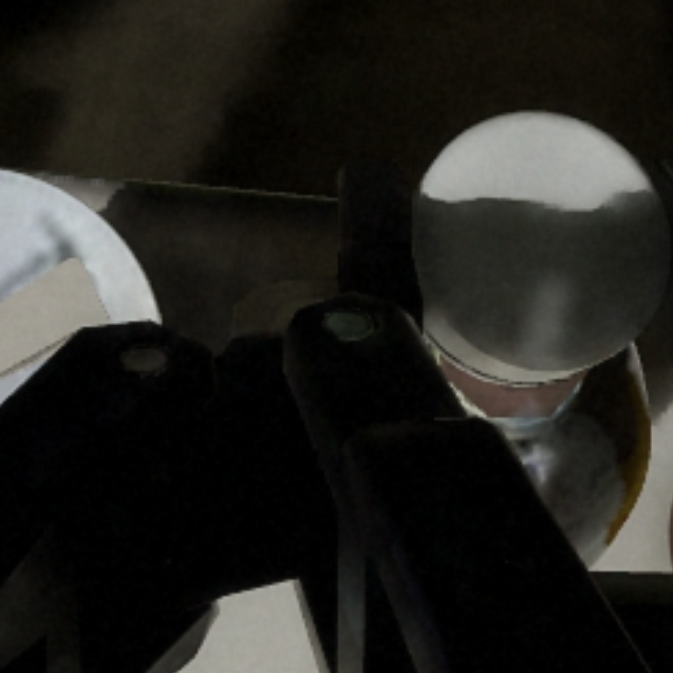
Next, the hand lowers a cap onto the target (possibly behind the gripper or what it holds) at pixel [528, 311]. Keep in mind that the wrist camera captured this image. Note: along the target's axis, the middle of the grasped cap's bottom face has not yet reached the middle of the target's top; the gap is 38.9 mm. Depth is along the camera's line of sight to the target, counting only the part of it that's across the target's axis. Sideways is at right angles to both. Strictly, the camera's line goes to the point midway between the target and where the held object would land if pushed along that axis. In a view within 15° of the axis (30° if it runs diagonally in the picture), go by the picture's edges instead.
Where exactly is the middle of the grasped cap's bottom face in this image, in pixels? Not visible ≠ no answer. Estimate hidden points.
[515, 259]

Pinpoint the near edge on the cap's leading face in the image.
[456, 367]

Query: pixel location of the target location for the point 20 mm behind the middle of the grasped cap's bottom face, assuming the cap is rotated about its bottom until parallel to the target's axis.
[543, 201]

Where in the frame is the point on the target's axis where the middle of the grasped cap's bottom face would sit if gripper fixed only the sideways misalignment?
[579, 220]

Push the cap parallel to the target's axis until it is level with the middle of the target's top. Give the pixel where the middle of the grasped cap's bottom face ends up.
[474, 346]

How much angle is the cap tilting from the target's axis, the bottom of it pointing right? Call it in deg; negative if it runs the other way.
-6

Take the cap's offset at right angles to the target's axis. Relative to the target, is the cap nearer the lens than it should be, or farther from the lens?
Nearer

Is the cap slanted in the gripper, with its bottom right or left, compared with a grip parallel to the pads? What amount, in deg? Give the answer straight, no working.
Left, 1°

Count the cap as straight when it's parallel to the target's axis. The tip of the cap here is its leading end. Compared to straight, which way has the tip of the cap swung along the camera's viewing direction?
Away from the camera

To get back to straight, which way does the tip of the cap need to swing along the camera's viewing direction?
Toward the camera
